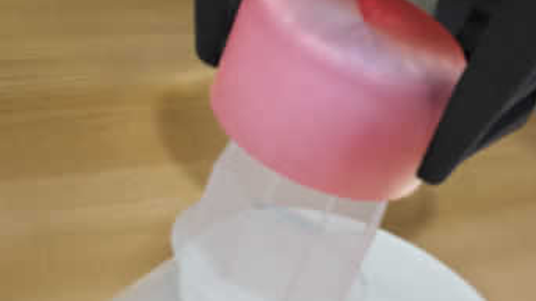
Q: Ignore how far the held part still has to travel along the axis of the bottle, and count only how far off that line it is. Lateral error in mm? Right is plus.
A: -0.8 mm

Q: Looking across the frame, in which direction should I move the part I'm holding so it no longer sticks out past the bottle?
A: To the right.

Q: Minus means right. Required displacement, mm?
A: -0.8 mm

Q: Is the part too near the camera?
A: Yes
